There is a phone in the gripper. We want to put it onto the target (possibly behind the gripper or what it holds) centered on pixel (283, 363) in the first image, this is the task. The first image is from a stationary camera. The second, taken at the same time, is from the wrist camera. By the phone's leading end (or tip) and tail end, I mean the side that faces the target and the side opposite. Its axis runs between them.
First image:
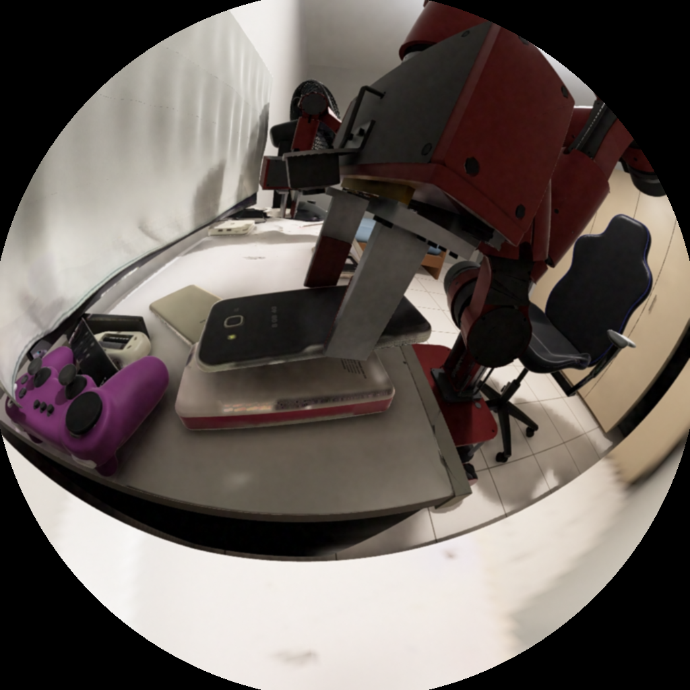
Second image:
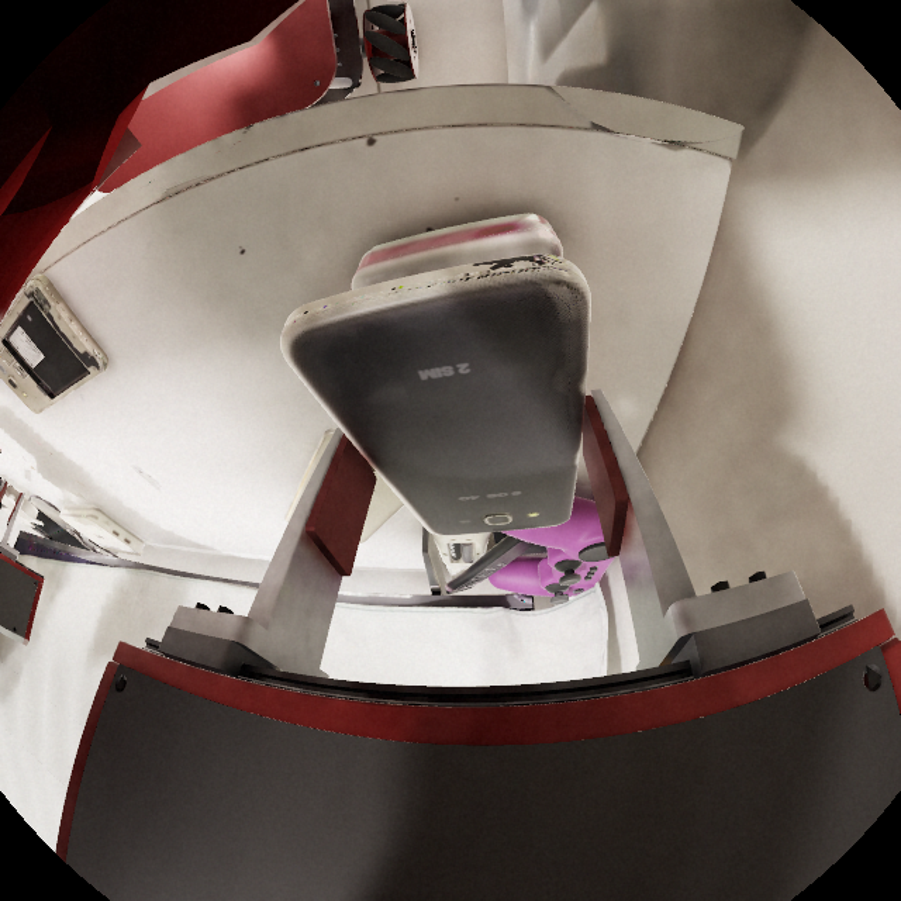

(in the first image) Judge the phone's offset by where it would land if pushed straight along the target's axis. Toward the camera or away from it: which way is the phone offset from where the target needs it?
Away
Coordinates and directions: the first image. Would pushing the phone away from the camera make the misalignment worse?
Yes
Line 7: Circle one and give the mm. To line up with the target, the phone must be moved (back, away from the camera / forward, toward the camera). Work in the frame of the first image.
Forward, toward the camera, 7 mm
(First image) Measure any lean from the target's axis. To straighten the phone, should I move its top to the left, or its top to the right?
Top to the right
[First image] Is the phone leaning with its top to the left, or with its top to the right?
Top to the left
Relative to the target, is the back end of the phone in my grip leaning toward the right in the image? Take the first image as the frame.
No
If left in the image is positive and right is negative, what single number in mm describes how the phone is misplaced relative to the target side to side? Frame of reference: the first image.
-19 mm
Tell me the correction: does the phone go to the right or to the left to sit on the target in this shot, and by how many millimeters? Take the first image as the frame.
To the left, 19 millimeters
